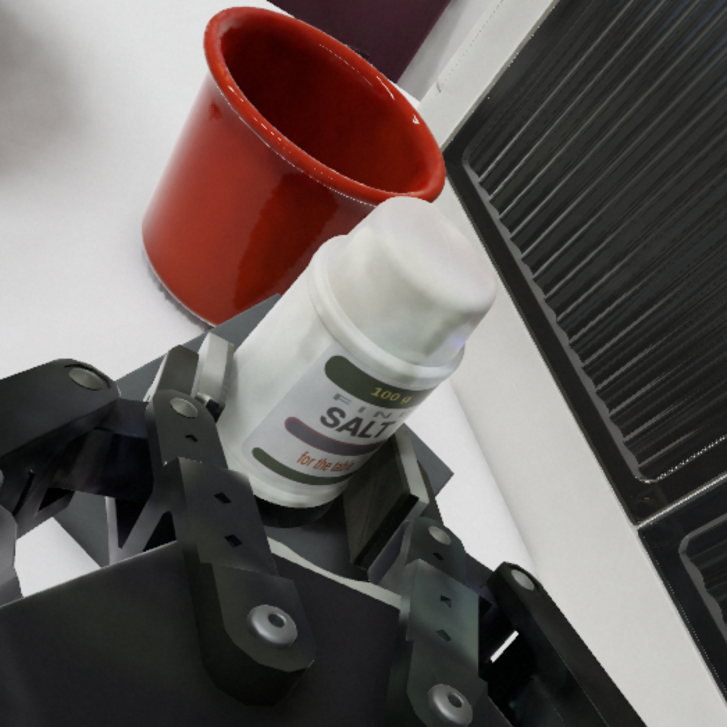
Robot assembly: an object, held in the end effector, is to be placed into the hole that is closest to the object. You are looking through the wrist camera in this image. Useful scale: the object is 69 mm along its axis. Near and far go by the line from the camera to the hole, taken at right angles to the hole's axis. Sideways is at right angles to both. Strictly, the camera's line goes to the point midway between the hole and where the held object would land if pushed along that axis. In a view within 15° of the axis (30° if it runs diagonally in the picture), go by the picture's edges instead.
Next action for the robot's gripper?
Shift the object 0.6 mm to the right. Then push it straight in.
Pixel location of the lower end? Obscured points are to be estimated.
[278, 432]
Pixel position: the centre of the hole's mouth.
[265, 450]
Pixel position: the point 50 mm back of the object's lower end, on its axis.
[389, 303]
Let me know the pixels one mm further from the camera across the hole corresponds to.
2.7
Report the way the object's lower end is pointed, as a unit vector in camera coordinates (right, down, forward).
[-0.51, 0.52, 0.68]
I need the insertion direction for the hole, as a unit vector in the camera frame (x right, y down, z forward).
[-0.51, 0.53, 0.68]
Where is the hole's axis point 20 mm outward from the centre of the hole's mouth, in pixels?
[302, 407]
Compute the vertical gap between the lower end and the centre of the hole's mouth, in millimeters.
8.3 mm
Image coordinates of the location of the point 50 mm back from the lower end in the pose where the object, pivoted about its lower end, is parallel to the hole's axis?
[388, 301]
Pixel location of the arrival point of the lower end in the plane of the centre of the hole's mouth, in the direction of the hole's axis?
[263, 449]
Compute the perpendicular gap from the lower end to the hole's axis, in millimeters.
0.6 mm
